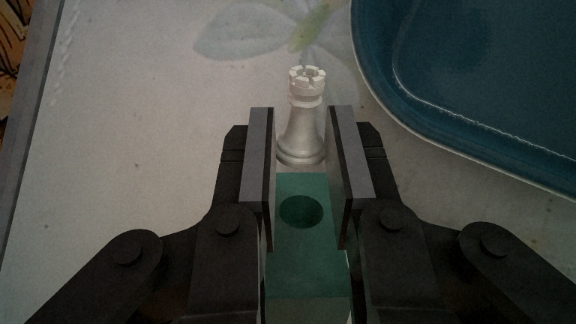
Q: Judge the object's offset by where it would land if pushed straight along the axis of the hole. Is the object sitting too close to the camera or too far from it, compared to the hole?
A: Too close

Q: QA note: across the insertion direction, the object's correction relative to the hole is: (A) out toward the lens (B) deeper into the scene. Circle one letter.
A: B

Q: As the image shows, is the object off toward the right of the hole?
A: No

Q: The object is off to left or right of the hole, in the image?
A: Left
